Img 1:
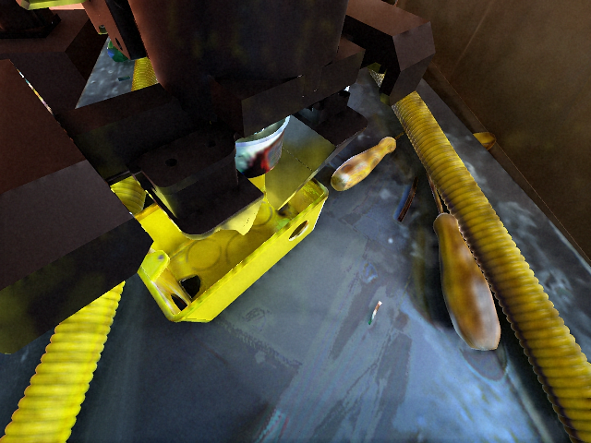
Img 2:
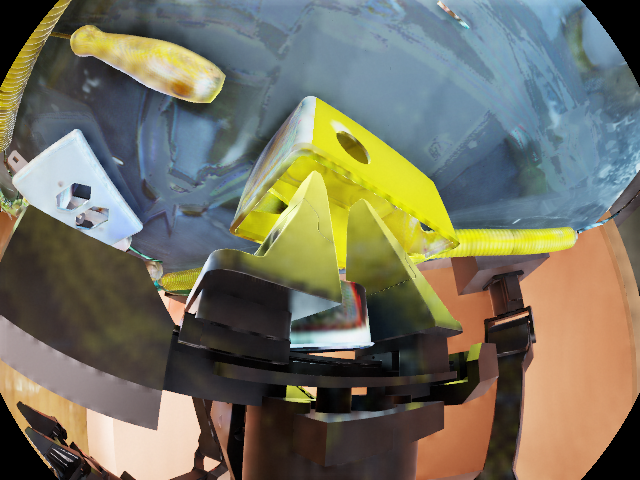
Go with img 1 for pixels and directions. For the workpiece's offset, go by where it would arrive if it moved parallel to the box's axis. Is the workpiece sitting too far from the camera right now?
Yes

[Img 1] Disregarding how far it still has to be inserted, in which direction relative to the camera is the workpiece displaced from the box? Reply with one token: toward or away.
away

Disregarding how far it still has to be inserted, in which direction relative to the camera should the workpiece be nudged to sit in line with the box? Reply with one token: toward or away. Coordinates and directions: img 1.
toward

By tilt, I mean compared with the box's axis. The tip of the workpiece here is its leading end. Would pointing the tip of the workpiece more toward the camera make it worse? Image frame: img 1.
No

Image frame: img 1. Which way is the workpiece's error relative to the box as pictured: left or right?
Right

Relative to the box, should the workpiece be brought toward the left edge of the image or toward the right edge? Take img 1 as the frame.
It should be brought toward the left edge.
